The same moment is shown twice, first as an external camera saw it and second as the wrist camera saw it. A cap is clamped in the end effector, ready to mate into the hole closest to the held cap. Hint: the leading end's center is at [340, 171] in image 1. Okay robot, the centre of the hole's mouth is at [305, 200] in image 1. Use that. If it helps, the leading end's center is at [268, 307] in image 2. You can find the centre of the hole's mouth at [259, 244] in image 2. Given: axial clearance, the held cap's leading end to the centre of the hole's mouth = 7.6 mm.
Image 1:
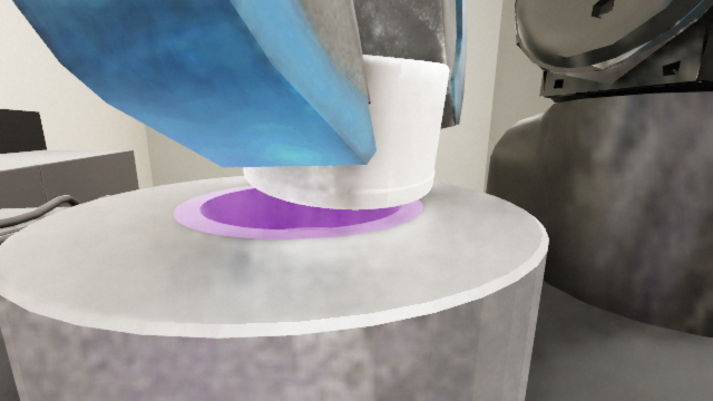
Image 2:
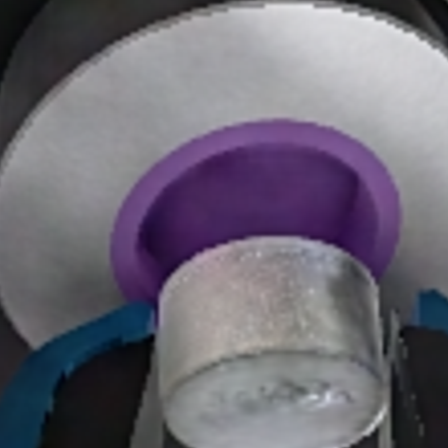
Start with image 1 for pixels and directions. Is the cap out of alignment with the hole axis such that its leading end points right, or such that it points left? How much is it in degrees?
left, 3°
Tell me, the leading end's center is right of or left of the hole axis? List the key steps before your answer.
Leading end at [340, 171], hole at [305, 200]
Gap along the axis ≈ 7.6 mm
Pushed straight in, it lands at [340, 204]
Its miss has a component of 34.2 px right
Scale that way ≈ 4.27 px/mm
Offset = 34.2 / 4.27 = 8.0 mm
Final answer: right
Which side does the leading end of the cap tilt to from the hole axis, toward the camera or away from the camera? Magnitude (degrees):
away, 11°
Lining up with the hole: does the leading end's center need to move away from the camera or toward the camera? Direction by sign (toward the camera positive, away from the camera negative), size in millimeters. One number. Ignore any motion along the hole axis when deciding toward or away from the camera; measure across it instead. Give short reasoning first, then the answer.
Image 1: leading end at [340, 171], hole at [305, 200]
Image 2: leading end at [268, 307], hole at [259, 244]
Let g be the gap along the axis, d the offset away from image 1's camera, and s the offset to the right in image 1
s ≈ 8.0 mm
In image 1 it looks 6.3 mm out along the axis: 0.98 g + 0.22 d - 0.01 s = 6.3
In image 2 it looks -1.6 mm across the axis (right is positive): 0.94 d + 0.35 s = -1.6
Solving: g = 7.6 mm, d = -4.7 mm
Final answer: -4.7
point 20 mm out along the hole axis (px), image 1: [303, 114]
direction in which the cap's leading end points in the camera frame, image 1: [-0.08, 0.92, 0.39]
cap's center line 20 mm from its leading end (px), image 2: [275, 397]
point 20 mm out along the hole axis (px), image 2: [280, 318]
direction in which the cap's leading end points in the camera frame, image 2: [-0.04, -0.56, 0.83]
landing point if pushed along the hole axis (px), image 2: [260, 281]
